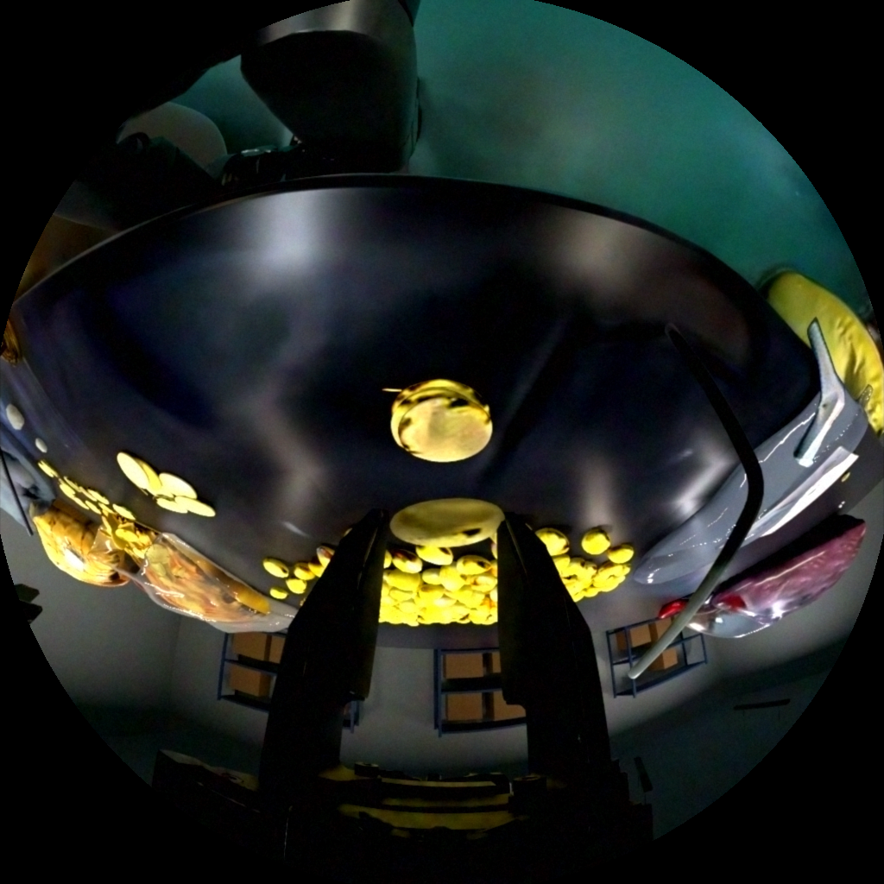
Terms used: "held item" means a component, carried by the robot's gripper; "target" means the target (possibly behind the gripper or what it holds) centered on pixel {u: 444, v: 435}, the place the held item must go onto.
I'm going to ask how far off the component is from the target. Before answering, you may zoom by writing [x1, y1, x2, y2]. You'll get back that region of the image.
[300, 350, 550, 600]
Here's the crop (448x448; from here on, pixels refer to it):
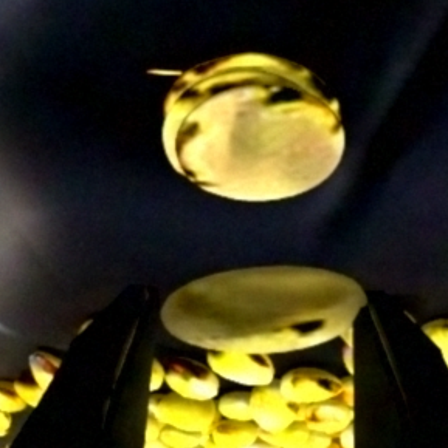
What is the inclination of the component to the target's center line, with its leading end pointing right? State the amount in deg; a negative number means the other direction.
-3
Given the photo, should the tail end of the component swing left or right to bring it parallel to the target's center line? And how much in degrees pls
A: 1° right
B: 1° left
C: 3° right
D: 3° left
D
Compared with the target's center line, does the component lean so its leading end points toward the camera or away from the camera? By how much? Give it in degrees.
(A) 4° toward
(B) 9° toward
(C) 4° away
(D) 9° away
A
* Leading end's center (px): (263, 305)
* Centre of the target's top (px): (258, 153)
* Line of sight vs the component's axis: 67°
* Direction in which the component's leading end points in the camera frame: [-0.06, -0.80, 0.60]
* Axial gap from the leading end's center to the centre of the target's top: 33.4 mm
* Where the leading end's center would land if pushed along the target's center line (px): (260, 151)
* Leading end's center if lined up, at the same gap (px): (261, 306)
